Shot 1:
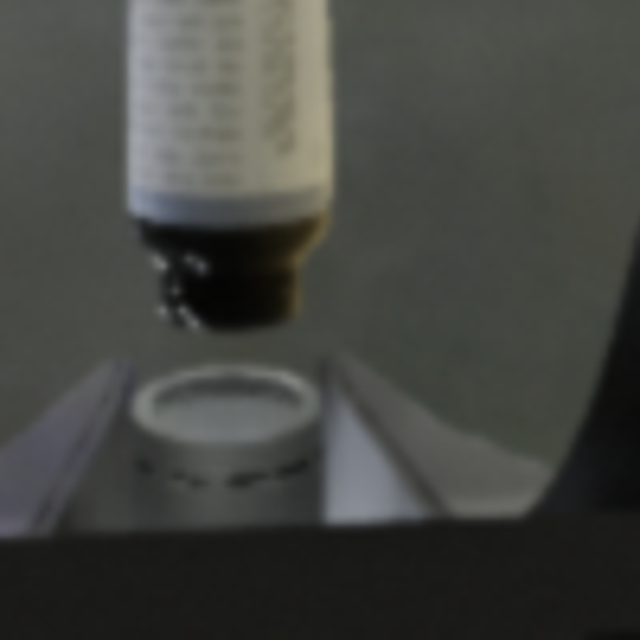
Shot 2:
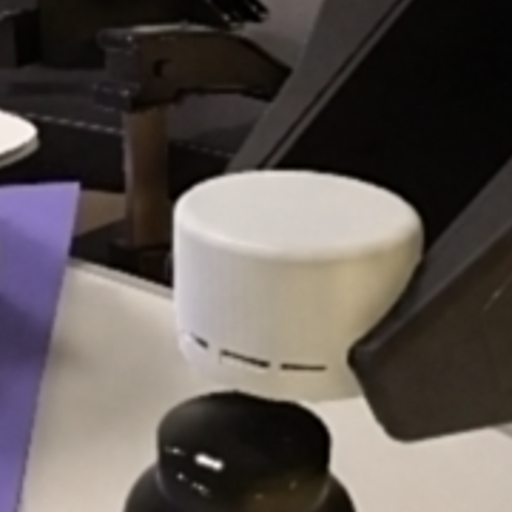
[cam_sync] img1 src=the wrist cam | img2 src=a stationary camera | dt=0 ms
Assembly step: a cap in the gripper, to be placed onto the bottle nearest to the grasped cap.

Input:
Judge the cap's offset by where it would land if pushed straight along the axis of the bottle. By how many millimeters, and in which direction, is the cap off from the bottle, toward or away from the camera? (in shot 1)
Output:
6.3 mm toward the camera
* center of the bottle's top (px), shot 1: [230, 308]
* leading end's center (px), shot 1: [227, 401]
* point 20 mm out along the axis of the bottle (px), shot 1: [231, 519]
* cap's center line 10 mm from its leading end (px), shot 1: [228, 513]
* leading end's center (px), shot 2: [293, 344]
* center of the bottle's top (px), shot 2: [244, 434]
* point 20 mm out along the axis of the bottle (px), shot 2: [248, 225]
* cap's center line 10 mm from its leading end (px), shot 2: [297, 242]
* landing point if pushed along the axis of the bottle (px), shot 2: [290, 410]
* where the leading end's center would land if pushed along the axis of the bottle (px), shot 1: [227, 326]
